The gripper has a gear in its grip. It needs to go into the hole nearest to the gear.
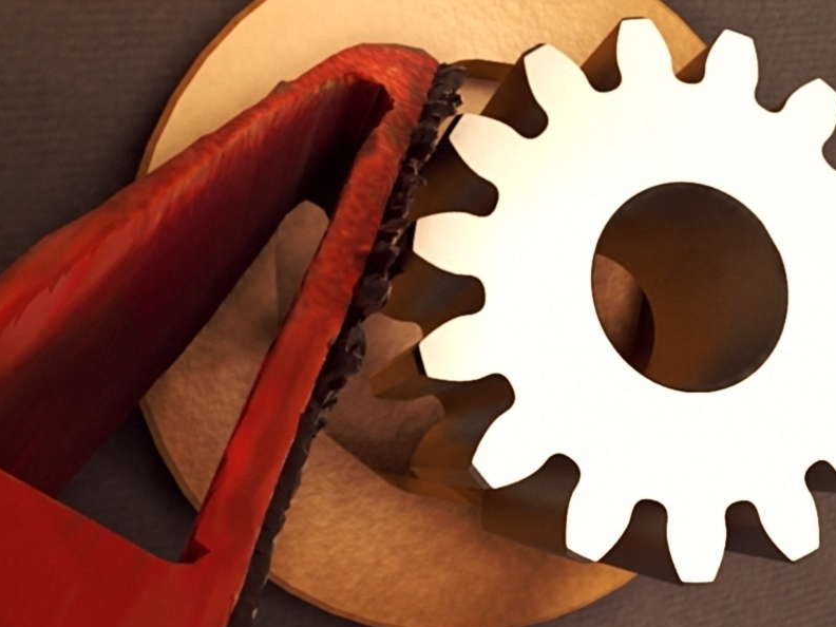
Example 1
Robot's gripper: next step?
Swing the gear's rear end 10.6° toward the bottom of the picture and 8.3° further from the camera, pivoting on its leading end. Shift the gear 3.5 mm toward the top of the picture and 4.3 mm nearer to the camera. Then guide it straight in.
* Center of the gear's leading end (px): (580, 328)
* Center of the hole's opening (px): (499, 283)
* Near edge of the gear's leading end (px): (363, 306)
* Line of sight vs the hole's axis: 21.4°
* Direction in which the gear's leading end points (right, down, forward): [-0.25, 0.19, 0.95]
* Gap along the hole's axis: 12.2 mm
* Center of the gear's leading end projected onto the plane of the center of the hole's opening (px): (531, 319)
